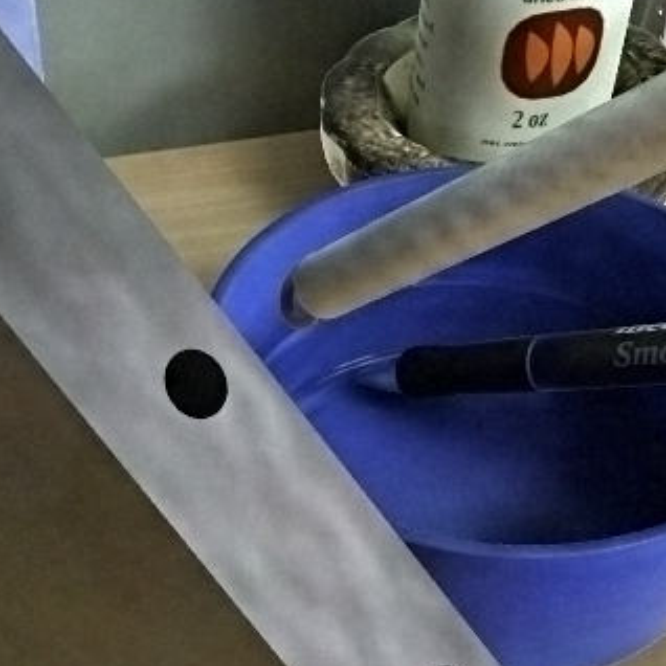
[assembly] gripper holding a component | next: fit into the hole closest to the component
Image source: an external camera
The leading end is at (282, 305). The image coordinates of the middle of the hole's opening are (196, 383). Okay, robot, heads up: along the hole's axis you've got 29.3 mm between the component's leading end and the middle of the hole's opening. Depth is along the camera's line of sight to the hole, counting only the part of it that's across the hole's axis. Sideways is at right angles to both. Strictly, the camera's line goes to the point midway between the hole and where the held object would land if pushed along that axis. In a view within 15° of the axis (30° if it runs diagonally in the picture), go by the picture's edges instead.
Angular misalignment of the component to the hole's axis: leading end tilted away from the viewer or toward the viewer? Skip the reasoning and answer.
toward
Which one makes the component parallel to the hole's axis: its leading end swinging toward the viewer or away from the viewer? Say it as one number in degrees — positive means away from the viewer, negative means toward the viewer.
5
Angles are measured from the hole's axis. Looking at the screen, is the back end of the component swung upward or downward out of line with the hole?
downward
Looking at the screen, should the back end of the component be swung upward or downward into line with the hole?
upward
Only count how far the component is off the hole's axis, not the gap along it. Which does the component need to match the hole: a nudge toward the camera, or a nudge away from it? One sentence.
It needs a nudge away from the camera.
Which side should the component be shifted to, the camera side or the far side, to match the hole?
The far side, 7.6 mm.
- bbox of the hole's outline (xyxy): [164, 348, 227, 418]
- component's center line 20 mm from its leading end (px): (443, 228)
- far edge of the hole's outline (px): (222, 368)
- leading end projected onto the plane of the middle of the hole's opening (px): (136, 395)
